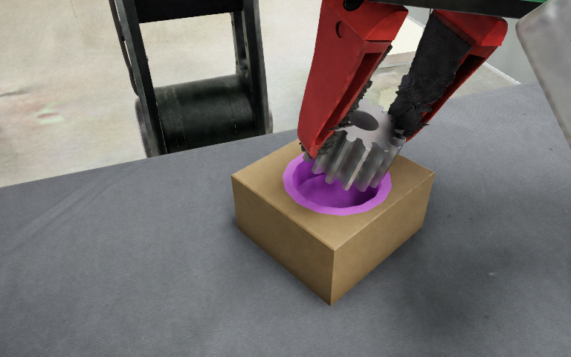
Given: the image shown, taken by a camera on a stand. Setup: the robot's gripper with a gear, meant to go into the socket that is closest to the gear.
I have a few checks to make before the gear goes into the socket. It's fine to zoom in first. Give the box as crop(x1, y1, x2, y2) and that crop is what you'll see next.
crop(230, 80, 420, 270)
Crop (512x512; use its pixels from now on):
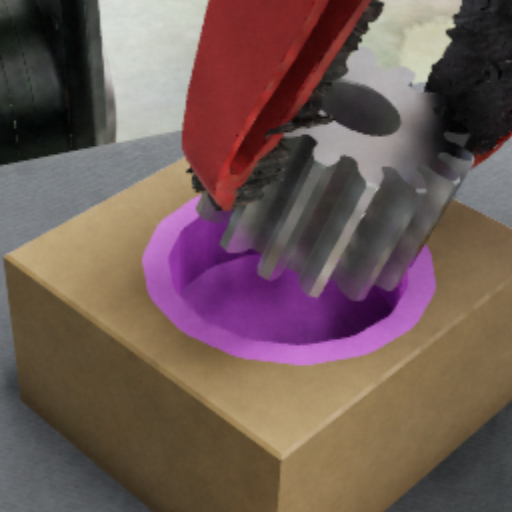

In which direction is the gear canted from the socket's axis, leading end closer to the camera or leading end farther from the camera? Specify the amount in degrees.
Farther, 1°

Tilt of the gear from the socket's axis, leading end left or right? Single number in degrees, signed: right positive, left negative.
-18

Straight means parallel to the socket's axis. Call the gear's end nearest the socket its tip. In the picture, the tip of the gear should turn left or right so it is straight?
right

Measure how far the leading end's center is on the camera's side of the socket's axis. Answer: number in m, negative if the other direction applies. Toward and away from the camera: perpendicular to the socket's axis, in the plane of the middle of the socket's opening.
-0.0011

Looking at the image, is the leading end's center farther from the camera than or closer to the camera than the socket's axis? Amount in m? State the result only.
Farther, 0.0011 m

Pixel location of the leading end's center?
(302, 217)

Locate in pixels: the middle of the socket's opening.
(287, 263)

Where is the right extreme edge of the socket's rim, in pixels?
(409, 272)

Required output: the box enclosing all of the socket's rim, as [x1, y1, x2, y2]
[169, 194, 408, 345]

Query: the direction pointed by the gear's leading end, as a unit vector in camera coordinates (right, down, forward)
[-0.29, 0.71, 0.64]

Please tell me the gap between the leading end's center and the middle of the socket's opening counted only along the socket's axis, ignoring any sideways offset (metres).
0.0100 m

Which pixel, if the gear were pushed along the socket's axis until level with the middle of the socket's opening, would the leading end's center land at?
(299, 260)
